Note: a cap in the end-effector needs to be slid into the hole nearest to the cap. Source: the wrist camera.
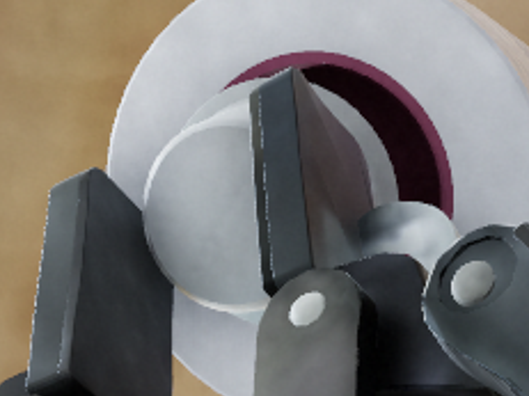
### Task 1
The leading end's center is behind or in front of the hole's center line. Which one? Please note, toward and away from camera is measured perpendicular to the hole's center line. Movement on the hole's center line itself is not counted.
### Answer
Behind
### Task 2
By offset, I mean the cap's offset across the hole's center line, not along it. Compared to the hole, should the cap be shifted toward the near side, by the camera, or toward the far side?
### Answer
Toward the near side, 6 mm.
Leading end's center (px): x=277, y=201
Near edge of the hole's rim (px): x=434, y=156
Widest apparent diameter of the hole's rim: 261 px
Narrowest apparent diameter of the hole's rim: 242 px
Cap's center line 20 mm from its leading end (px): x=233, y=213
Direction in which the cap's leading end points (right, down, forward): [0.38, 0.08, 0.92]
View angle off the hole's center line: 18°
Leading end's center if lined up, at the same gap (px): x=311, y=191
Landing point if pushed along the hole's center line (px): x=279, y=200
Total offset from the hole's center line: 6 mm
